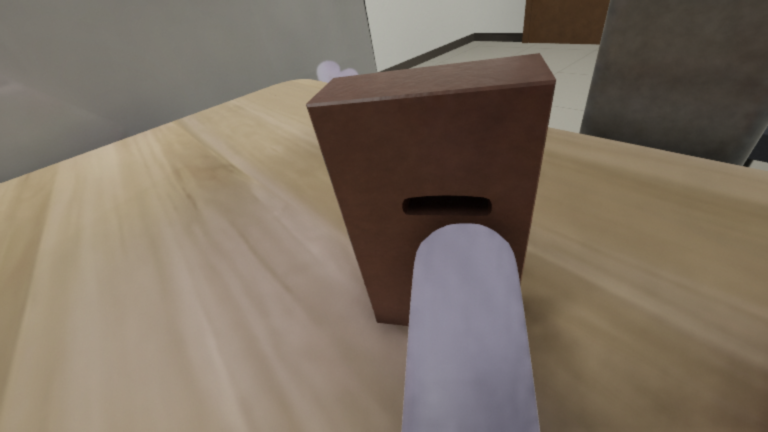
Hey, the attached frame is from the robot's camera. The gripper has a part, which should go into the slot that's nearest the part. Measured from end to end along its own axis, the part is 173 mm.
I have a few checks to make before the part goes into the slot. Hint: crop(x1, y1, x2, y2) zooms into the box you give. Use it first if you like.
crop(300, 22, 710, 432)
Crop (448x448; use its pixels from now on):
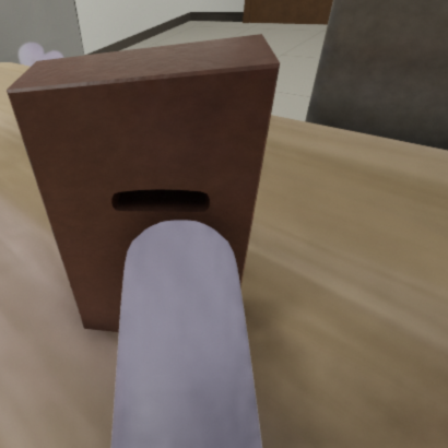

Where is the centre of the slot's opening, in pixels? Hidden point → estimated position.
[158, 200]

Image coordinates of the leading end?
[180, 222]

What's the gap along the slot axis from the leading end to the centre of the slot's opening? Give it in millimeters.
13.4 mm

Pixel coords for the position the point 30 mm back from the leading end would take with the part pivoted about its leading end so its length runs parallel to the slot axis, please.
[176, 370]

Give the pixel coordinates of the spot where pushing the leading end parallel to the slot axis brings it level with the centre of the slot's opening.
[181, 183]

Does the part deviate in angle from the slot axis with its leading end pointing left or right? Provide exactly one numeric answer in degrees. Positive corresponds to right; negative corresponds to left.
-1

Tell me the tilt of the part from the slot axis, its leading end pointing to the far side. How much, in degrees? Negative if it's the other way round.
-5

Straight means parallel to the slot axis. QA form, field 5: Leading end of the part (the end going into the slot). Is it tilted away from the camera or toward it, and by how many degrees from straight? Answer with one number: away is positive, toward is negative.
-5°

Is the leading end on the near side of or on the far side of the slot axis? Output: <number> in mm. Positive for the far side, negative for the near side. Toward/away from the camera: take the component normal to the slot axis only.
-5.3

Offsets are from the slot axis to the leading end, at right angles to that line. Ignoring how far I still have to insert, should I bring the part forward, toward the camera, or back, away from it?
I should bring it back.
